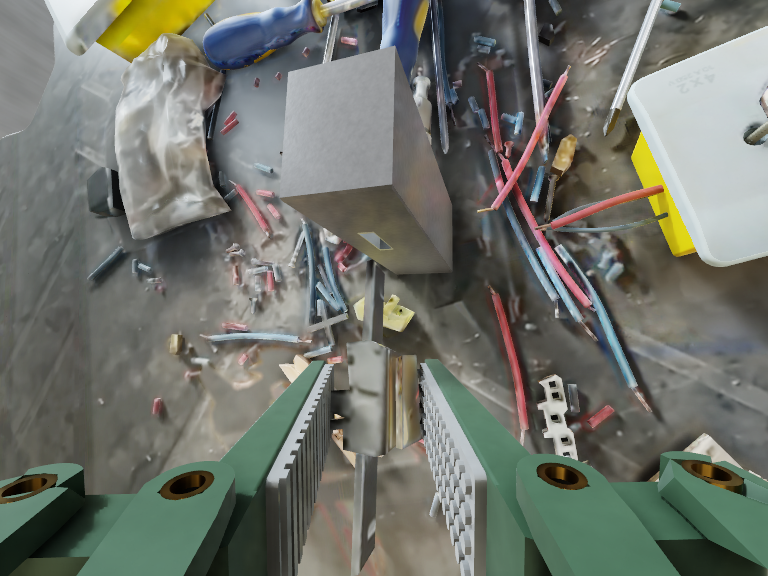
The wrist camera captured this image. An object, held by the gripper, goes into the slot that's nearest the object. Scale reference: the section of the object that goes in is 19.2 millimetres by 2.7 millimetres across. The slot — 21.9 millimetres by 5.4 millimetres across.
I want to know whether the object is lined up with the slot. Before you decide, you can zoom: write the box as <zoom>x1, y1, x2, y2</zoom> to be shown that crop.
<zoom>250, 180, 530, 460</zoom>
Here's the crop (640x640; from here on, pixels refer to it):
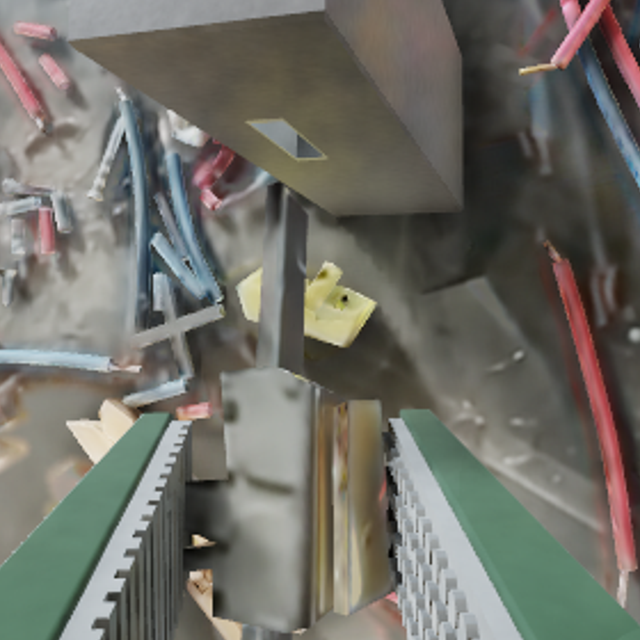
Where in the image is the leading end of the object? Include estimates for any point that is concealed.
(288, 199)
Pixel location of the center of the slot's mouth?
(290, 141)
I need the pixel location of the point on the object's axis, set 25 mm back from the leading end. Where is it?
(285, 344)
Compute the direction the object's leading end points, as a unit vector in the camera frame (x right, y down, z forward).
[0.02, -0.97, 0.26]
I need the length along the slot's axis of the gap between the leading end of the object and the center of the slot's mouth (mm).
8.8
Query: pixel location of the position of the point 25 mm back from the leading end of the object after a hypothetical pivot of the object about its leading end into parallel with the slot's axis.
(284, 346)
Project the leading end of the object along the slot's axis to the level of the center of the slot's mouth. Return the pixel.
(290, 149)
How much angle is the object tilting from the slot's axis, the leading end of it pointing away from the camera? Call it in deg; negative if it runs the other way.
+7
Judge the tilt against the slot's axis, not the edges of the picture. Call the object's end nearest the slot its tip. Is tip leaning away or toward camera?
away
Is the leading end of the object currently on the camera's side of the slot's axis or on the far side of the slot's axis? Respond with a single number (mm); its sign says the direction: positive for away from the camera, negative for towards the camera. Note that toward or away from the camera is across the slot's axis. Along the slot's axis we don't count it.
+5.1
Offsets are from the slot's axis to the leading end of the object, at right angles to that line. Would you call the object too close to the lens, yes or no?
No
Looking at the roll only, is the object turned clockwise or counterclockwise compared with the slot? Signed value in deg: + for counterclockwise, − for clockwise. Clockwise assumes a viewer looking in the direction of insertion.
-4
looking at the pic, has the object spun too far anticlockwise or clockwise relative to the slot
clockwise
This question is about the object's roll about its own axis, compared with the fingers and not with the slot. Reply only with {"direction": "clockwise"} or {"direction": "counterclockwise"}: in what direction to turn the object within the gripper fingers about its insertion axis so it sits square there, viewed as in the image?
{"direction": "clockwise"}
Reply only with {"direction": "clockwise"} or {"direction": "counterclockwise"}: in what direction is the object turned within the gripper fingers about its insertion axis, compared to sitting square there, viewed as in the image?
{"direction": "counterclockwise"}
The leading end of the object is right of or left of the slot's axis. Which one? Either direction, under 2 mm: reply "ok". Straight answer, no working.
ok
